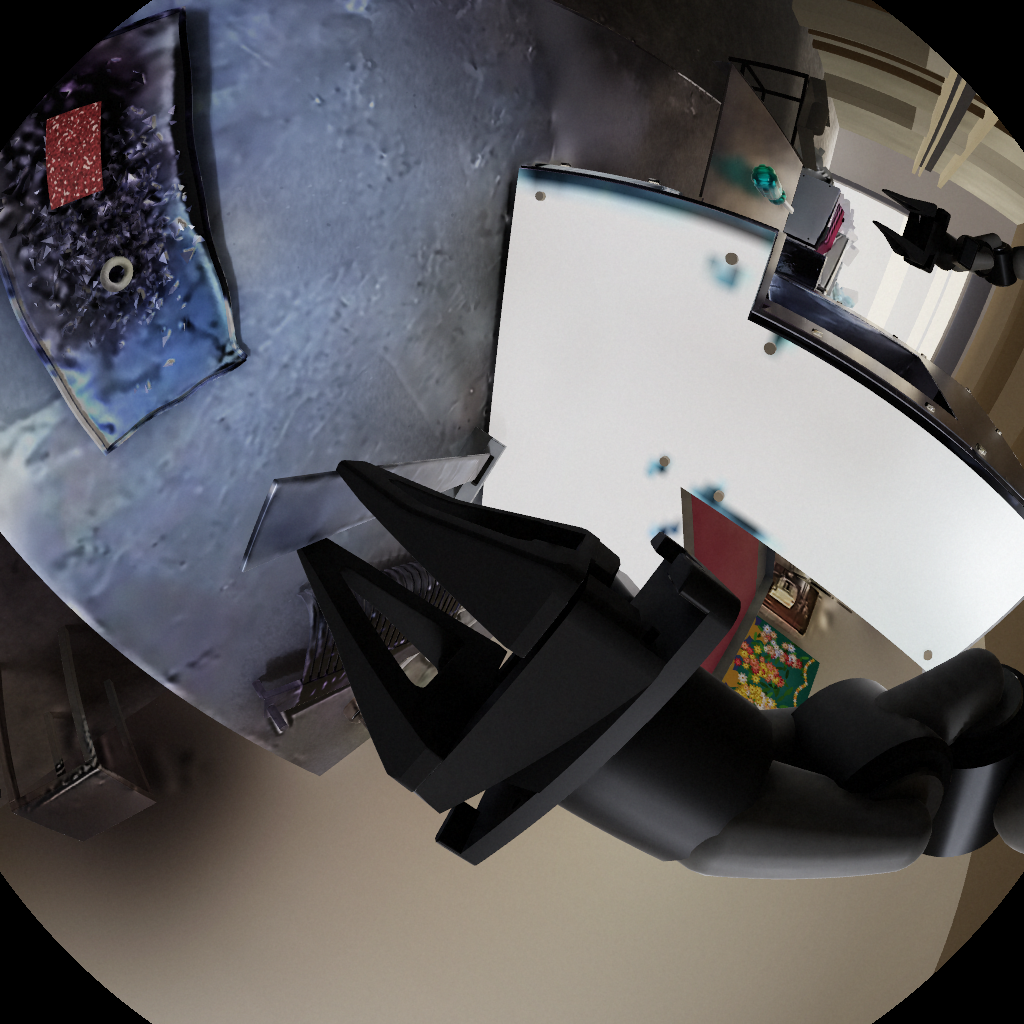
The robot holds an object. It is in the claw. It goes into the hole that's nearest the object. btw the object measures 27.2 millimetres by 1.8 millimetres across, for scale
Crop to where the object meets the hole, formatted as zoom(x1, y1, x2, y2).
zoom(440, 400, 540, 500)
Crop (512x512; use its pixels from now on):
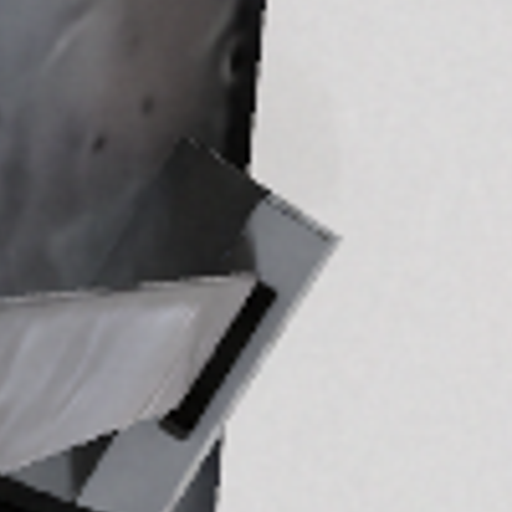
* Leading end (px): (214, 340)
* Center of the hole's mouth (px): (216, 358)
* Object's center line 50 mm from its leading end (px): (155, 355)
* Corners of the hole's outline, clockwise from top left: (248, 272), (279, 292), (184, 444), (153, 425)
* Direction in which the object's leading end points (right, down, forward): [0.11, -0.15, 0.98]
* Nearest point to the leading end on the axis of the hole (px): (215, 359)
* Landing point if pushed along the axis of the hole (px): (215, 340)
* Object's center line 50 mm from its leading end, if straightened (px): (175, 359)

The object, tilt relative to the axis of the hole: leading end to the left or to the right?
Right

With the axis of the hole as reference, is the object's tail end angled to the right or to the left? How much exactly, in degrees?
Left, 4°

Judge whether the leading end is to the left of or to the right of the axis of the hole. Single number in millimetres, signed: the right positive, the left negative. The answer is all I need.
-0.2

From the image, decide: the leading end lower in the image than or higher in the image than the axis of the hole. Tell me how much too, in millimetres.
Higher, 3.3 mm

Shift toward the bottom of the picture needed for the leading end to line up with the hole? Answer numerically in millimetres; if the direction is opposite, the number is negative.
3.3
